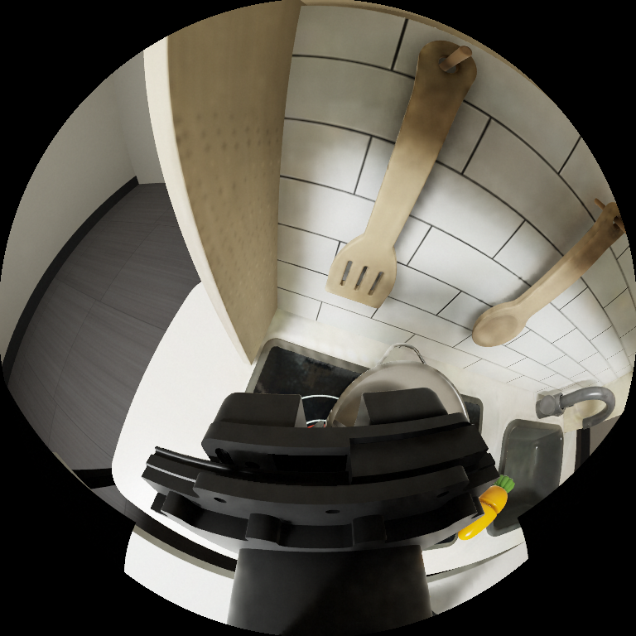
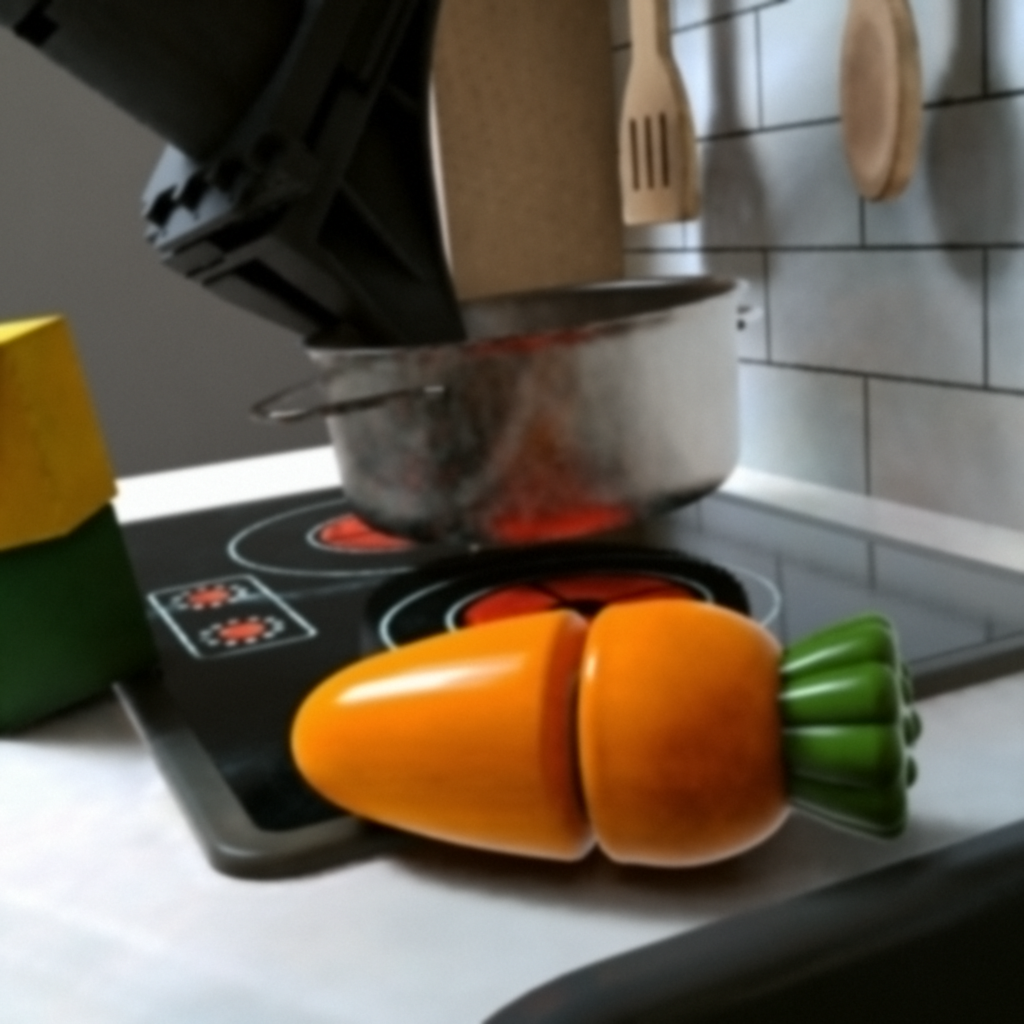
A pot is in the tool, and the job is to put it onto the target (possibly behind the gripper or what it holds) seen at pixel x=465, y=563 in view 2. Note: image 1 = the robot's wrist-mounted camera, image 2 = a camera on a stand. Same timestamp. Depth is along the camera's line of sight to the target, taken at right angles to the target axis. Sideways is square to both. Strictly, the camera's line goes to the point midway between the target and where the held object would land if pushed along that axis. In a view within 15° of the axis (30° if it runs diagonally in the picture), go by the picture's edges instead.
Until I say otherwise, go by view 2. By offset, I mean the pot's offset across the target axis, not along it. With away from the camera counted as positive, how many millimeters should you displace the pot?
-19.5 mm

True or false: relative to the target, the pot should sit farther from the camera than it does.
False

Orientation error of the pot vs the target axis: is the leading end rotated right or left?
Right

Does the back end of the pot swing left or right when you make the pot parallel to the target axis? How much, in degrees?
Right, 2°

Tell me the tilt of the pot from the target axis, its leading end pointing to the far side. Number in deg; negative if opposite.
1

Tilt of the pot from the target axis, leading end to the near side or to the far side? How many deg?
Far side, 1°

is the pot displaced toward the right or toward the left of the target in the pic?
toward the right

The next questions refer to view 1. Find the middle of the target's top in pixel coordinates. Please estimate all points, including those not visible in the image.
(376, 468)

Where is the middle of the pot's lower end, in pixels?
(380, 438)

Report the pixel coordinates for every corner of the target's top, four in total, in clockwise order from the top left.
(272, 344), (480, 405), (453, 541), (210, 510)

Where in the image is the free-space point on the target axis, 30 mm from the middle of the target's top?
(390, 473)

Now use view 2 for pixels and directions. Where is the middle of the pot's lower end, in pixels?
(545, 496)

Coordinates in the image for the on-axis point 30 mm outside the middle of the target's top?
(454, 453)

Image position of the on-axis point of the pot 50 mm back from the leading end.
(522, 317)

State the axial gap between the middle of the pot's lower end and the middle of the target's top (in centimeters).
1.22 cm

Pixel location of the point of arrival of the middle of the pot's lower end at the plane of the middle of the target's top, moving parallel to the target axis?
(549, 538)

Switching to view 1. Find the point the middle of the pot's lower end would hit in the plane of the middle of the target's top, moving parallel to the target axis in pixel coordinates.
(375, 438)
